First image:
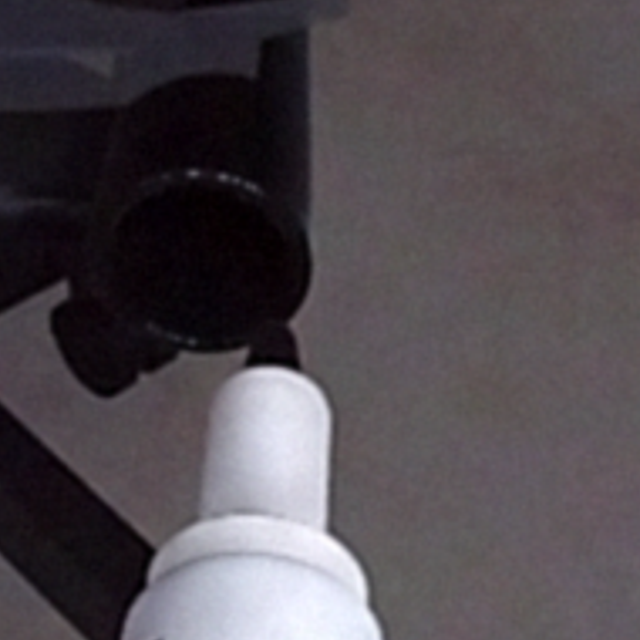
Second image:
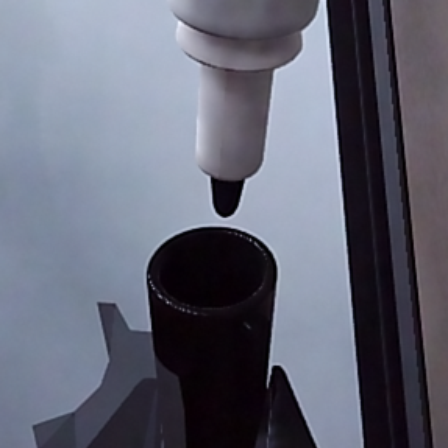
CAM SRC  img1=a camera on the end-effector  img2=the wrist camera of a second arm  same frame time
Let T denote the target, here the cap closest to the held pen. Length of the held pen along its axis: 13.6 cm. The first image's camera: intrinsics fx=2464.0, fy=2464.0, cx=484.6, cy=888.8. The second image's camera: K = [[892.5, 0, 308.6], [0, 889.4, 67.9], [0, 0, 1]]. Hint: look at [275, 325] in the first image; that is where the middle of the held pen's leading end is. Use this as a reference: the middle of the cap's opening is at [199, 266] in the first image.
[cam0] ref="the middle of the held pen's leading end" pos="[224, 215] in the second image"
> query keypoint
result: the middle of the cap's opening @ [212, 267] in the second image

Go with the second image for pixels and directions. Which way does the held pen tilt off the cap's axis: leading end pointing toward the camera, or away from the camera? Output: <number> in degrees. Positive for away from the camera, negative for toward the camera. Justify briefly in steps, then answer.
If it were straight, the held pen would be seen about 50° from end-on
It's seen about 50° from end-on
Its rear end leans 50 - 50 = 0°
=> 0
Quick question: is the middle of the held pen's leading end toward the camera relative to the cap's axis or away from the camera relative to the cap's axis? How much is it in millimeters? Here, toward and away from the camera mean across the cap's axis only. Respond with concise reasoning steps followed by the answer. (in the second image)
The second image: leading end at [224, 215], cap at [212, 267]
The first image: leading end at [275, 325], cap at [199, 266]
Let g be the gap along the axis, d the offset away from the second image's camera, and s the offset to the right in the second image
s ≈ 1.3 mm
In the second image it looks 5.8 mm out along the axis: 0.73 g + 0.68 d - 0.01 s = 5.8
In the first image it looks 5.2 mm across the axis (right is positive): 1.0 d - 0.05 s = 5.2
Solving: g = 3.1 mm, d = 5.3 mm
=> Away, 5.3 mm
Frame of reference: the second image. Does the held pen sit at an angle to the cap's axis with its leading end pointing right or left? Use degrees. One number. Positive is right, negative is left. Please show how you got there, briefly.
Leading end at [224, 215]
20 mm back along its center line: [237, 63]
If it were straight, that would be at [227, 62]
The difference has a component of 10.4 px right
At about 9.85 px/mm, that's 10.4 / 9.85 = 1.1 mm
Its rear end leans asin(1.1 / 20) = 3° that way, so its leading end points left
=> -3
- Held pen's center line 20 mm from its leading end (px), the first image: [259, 555]
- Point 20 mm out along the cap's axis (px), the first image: [179, 478]
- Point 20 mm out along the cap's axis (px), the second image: [213, 115]
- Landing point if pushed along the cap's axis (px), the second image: [224, 235]
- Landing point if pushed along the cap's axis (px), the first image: [277, 296]
